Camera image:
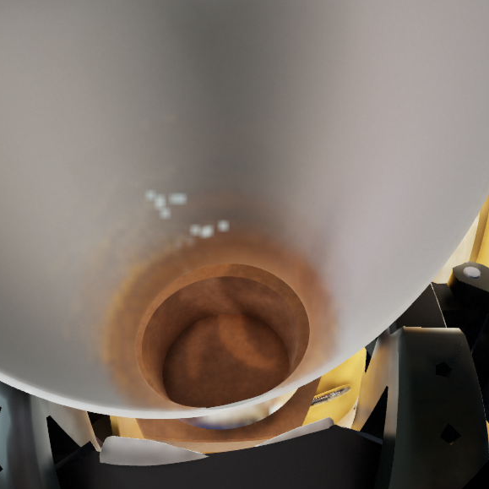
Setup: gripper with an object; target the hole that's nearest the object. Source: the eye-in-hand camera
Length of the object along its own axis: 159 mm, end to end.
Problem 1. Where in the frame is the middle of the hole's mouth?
[218, 334]
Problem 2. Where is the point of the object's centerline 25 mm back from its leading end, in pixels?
[214, 310]
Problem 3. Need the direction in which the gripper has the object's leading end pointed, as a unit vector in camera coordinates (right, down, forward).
[0.15, 0.72, 0.67]
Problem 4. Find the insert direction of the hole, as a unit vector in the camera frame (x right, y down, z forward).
[0.14, 0.82, 0.55]
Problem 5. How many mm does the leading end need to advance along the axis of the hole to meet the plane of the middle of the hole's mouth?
15.6 mm
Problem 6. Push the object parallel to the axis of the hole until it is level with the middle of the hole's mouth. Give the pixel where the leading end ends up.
[225, 353]
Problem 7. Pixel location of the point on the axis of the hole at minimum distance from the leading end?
[215, 316]
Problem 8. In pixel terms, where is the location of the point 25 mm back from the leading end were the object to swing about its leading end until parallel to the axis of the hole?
[215, 300]
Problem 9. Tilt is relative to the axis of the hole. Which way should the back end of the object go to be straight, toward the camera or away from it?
Away from the camera, by 9°.
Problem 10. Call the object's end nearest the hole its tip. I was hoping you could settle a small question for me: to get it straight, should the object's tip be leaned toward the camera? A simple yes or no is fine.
Yes
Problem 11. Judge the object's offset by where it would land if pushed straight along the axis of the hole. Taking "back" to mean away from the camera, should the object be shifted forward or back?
back
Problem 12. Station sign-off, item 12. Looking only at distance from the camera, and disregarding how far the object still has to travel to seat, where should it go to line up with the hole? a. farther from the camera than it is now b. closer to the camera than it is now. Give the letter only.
a
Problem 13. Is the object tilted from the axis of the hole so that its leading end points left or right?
right
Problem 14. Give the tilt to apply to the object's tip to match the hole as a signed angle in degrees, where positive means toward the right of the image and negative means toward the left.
-2°
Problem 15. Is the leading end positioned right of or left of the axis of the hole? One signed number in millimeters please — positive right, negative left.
1.2
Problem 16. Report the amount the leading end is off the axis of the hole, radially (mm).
11.0 mm
